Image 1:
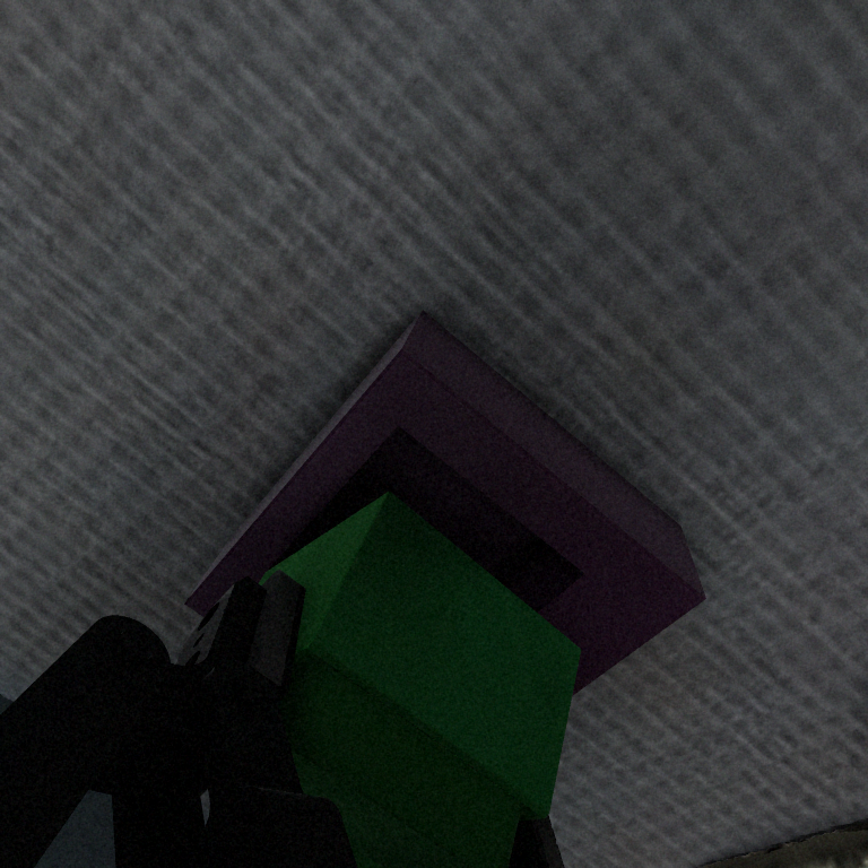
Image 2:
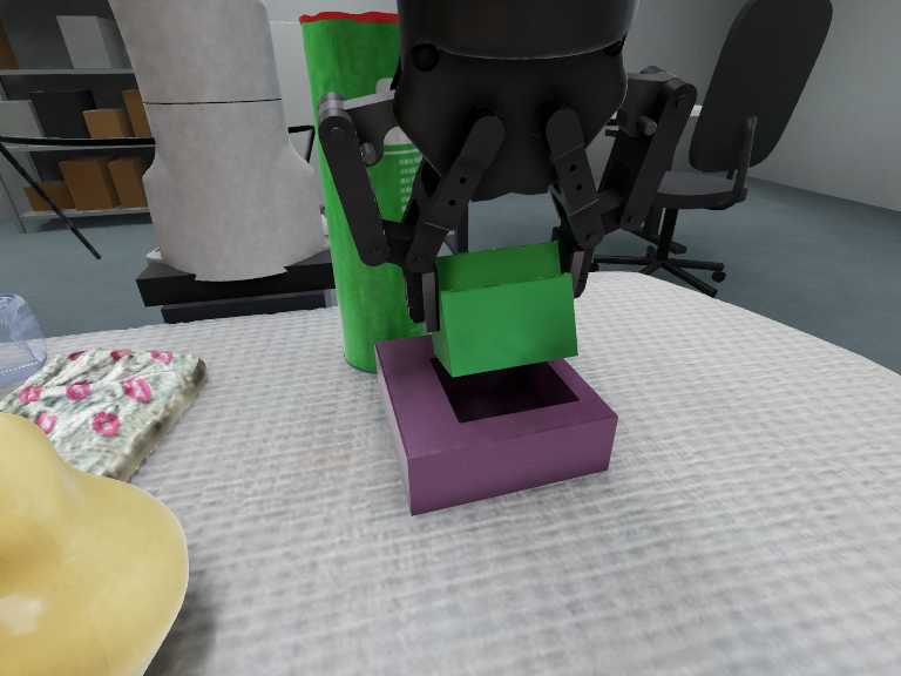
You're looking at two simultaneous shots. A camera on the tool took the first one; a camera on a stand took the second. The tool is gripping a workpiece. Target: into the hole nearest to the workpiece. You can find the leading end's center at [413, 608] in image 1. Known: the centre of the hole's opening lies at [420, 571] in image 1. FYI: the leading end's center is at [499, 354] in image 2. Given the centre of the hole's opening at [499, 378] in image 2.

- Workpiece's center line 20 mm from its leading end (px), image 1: [384, 679]
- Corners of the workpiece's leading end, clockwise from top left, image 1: [265, 571], [388, 490], [582, 649], [431, 694]
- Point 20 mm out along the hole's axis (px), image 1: [408, 621]
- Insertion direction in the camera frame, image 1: [0.13, -0.42, 0.90]
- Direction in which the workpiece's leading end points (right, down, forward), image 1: [0.31, -0.64, 0.70]
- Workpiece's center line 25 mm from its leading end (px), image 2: [493, 306]
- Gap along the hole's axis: 14 mm
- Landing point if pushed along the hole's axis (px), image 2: [498, 377]
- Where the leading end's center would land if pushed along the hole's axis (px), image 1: [421, 573]
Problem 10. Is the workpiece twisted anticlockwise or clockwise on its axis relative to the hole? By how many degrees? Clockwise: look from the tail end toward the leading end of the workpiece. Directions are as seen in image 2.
5° clockwise
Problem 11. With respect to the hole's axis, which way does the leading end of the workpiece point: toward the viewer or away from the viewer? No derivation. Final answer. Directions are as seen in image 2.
Toward
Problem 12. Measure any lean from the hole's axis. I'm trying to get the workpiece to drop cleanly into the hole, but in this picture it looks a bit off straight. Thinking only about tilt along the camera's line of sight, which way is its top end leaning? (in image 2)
Away from the camera
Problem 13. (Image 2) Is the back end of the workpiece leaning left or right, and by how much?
Left, 9°
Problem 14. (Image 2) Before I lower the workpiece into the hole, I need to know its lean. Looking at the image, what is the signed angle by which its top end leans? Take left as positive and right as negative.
9°
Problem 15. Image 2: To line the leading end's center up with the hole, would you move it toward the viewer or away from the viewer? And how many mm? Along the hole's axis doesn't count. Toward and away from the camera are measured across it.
0 mm
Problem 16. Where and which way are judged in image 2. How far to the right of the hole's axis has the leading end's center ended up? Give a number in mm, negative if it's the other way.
-1
